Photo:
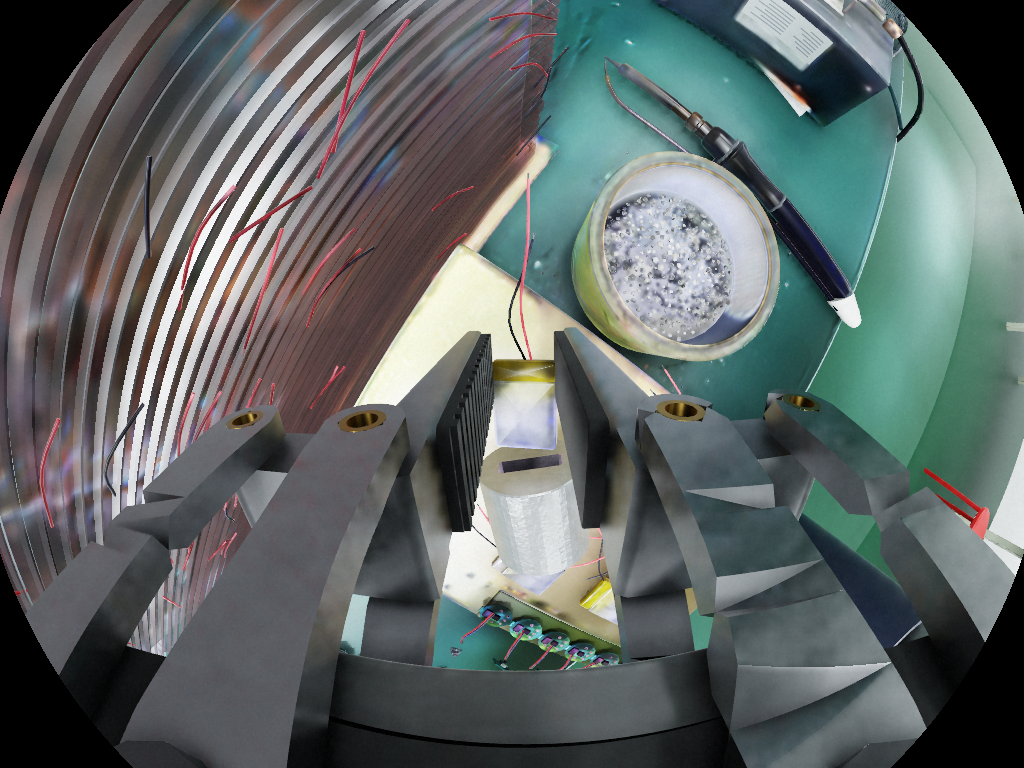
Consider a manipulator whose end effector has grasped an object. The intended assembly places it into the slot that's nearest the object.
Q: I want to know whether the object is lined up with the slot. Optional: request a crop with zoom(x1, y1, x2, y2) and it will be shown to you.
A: zoom(360, 200, 680, 520)
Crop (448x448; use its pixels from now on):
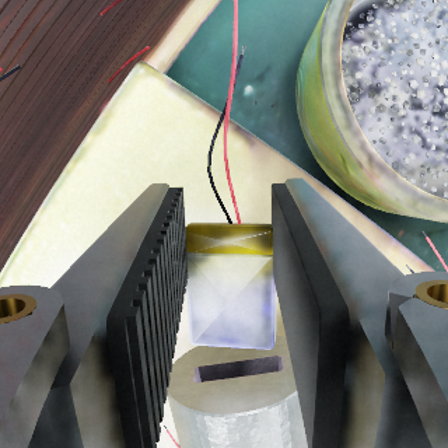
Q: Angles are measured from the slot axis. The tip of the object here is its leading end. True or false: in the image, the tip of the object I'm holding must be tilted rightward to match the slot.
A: True
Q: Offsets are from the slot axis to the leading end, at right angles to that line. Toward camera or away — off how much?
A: 1.5 mm toward the camera.
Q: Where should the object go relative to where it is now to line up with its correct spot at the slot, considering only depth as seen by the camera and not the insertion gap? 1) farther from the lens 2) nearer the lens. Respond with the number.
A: 1
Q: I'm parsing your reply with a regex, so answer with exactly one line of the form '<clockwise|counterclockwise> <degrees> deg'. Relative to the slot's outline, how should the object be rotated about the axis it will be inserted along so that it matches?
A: counterclockwise 11 deg
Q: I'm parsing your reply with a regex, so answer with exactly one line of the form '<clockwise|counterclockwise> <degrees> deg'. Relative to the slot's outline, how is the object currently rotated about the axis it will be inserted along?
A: clockwise 11 deg
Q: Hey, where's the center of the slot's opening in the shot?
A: [238, 369]
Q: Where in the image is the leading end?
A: [232, 343]
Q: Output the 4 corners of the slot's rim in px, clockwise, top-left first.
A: [194, 367], [280, 355], [283, 370], [193, 383]
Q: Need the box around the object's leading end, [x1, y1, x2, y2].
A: [189, 335, 276, 351]
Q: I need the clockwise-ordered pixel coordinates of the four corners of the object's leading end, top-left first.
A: [194, 335], [276, 339], [274, 351], [189, 346]
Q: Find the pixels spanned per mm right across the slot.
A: 4.1
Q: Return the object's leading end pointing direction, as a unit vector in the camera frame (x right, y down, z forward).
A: [0.04, 0.94, 0.34]
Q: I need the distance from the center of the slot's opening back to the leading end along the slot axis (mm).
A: 8.2
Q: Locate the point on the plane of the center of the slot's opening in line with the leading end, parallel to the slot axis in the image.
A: [237, 372]
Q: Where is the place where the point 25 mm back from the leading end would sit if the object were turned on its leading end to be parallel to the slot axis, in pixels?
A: [215, 243]
